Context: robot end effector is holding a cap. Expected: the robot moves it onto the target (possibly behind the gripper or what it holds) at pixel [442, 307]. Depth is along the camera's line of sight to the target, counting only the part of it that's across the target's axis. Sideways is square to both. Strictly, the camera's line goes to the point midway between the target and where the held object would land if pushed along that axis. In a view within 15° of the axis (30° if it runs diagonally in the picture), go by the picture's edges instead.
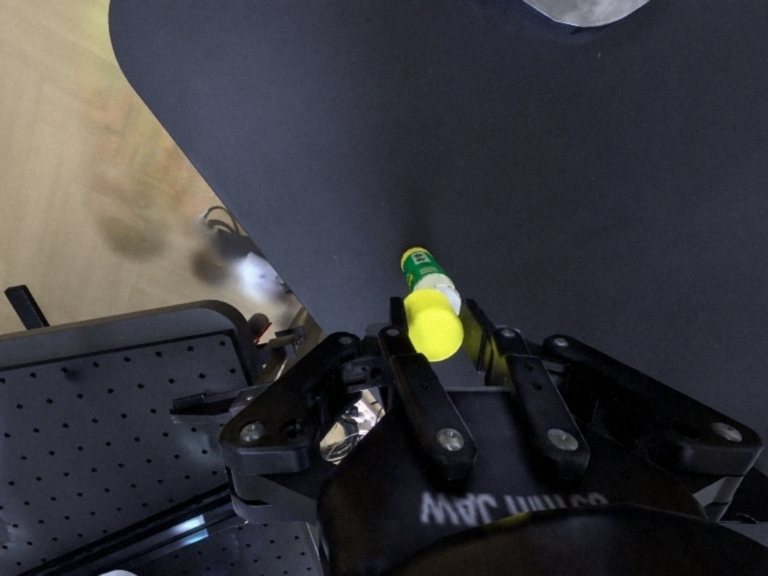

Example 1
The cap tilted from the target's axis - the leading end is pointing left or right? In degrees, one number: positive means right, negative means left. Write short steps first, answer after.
Leading end at (425, 312)
20 mm back along its center line: (431, 328)
If it were straight, that would be at (432, 328)
The difference has a component of 0.8 px left
At about 1.88 px/mm, that's 0.8 / 1.88 = 0.4 mm
Its rear end leans asin(0.4 / 20) = 1° that way, so its leading end points right
Answer: +1

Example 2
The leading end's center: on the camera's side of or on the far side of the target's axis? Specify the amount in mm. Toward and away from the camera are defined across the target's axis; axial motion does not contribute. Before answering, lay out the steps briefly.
Leading end at (425, 312), target at (442, 307)
Gap along the axis ≈ 10.0 mm
Pushed straight on, it lands at (423, 306)
Its miss has a component of 9.2 px towards the camera
Scale that way ≈ 1.45 px/mm
Offset = 9.2 / 1.45 = 6.3 mm
Answer: 6.3 mm to the camera's side

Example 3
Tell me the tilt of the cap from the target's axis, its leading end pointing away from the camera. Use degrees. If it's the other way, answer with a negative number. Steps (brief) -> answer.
If it were straight, the cap would be seen about 26° from end-on
It's seen about 26° from end-on
Its rear end leans 26 - 26 = 0°
Answer: 0
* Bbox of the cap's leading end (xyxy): [399, 288, 451, 335]
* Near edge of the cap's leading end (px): (414, 291)
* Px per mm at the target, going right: 1.6
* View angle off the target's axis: 26 deg
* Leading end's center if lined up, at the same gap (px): (445, 314)
